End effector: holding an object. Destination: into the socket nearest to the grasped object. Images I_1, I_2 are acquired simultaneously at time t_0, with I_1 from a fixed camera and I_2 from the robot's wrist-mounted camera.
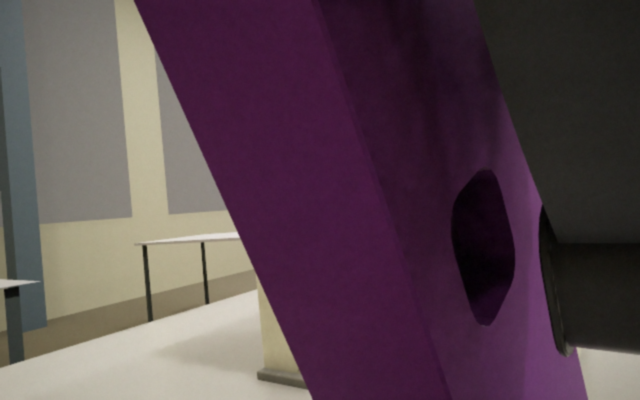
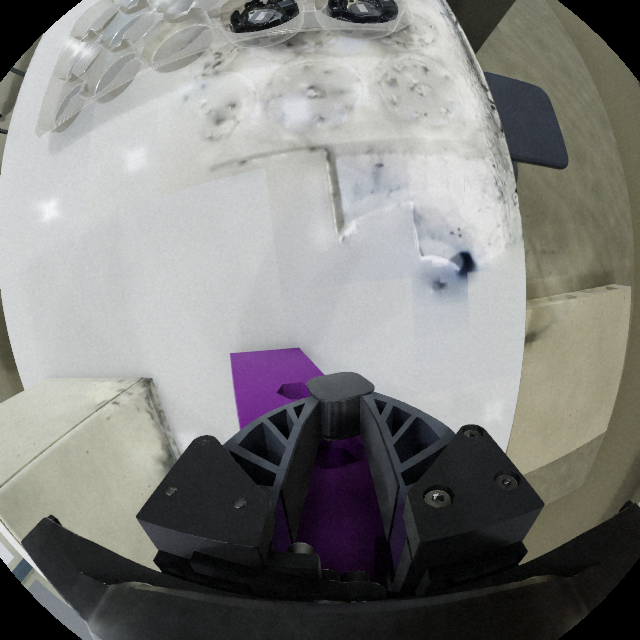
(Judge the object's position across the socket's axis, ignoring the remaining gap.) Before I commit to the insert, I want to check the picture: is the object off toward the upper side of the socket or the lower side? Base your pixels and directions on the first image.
It's off toward the lower side in the picture.
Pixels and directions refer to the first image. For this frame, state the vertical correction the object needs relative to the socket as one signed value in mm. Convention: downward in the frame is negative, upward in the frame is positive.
+3.1 mm
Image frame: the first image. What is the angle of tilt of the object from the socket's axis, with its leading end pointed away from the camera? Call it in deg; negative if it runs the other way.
-4
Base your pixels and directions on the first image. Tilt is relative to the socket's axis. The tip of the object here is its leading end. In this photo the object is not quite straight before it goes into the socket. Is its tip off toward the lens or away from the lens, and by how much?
Toward the lens, 4°
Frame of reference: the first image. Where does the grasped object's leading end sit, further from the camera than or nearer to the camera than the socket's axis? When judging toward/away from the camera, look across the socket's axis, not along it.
Nearer
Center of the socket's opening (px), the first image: (487, 243)
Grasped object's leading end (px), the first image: (552, 260)
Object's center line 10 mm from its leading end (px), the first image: (622, 261)
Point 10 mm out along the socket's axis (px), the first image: (541, 242)
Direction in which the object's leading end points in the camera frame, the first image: [-0.78, 0.07, 0.62]
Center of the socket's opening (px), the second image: (333, 447)
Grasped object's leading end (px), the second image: (340, 424)
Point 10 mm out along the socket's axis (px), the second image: (334, 431)
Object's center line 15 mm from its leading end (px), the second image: (339, 396)
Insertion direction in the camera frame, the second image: [-0.01, 0.98, 0.21]
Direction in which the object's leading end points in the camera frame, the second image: [0.06, 0.98, 0.19]
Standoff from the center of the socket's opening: 12.2 mm
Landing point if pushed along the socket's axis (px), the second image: (339, 444)
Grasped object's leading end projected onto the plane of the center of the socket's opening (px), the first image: (482, 259)
